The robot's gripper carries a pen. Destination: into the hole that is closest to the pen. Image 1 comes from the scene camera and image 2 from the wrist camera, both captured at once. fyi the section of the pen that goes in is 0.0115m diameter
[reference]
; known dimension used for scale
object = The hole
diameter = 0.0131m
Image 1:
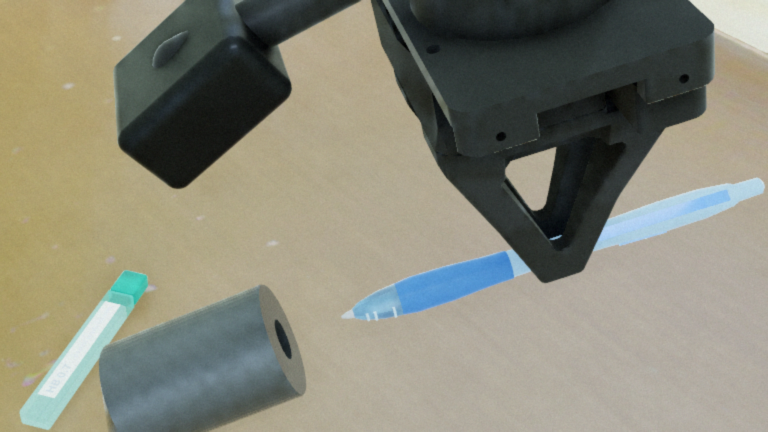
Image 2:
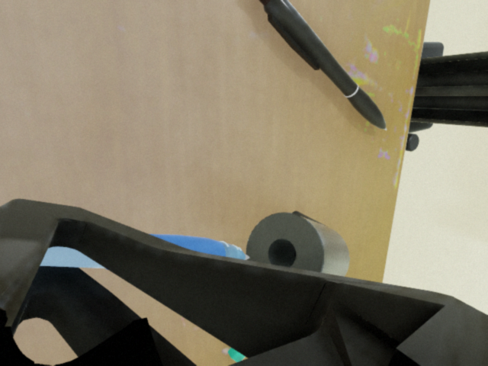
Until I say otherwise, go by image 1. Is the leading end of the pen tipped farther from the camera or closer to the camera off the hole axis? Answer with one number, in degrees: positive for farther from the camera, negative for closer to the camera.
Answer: -9

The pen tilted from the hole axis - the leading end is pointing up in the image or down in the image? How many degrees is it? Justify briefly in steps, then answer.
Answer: Leading end at x=341, y=317
50 mm back along its center line: x=491, y=270
If it were straight, that would be at x=489, y=260
The difference has a component of 10.3 px down in the image
At about 3.17 px/mm, that's 10.3 / 3.17 = 3.2 mm
Its back end leans asin(3.2 / 50) = 4° that way, so its leading end points up in the image
=> up, 4 degrees

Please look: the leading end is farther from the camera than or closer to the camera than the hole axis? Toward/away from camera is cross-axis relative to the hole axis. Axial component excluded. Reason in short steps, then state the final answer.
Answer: Image 1: leading end at x=341, y=317, hole at x=283, y=339
Image 2: leading end at x=248, y=257, hole at x=281, y=253
Let g be the gap along the axis, d the offset away from image 1's camera, and s the offset downward in image 1
s ≈ 0.2 mm
In image 1 it looks 19.5 mm out along the axis: 0.98 g + 0.21 d = 19.5
In image 2 it looks 12.8 mm out along the axis: 0.39 g + 0.86 d + 0.33 s = 12.8
Solving: g = 18.5 mm, d = 6.4 mm
=> farther
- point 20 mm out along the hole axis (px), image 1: x=342, y=316
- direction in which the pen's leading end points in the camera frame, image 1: [-0.95, 0.29, -0.06]
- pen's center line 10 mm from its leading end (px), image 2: x=231, y=256
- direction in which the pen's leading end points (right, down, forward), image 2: [0.63, 0.22, 0.74]
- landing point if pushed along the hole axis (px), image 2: x=269, y=258
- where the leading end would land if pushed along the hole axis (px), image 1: x=287, y=338
